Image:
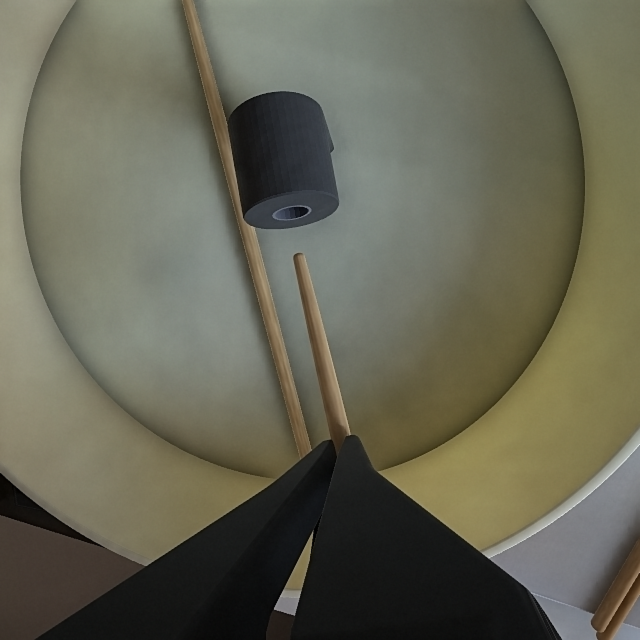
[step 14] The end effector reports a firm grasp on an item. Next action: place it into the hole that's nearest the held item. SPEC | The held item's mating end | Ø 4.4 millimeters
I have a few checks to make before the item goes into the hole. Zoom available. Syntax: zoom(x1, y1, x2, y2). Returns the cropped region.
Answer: zoom(200, 160, 370, 330)
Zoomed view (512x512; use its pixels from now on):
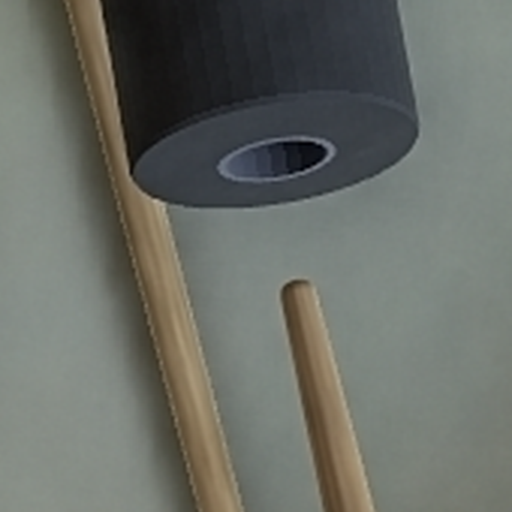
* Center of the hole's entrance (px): [277, 160]

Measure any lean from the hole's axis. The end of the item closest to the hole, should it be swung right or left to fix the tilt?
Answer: It should be swung right.
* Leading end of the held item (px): [294, 281]
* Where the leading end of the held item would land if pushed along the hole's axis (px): [273, 161]
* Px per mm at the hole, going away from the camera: 3.4
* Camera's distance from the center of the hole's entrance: 11.5 cm

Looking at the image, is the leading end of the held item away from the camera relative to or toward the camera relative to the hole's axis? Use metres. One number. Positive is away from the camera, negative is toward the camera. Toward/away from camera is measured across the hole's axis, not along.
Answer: 0.000
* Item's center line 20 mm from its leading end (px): [339, 472]
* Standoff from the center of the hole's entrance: 0.013 m
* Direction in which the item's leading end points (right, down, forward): [-0.23, -0.97, 0.09]
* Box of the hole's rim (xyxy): [227, 140, 327, 179]
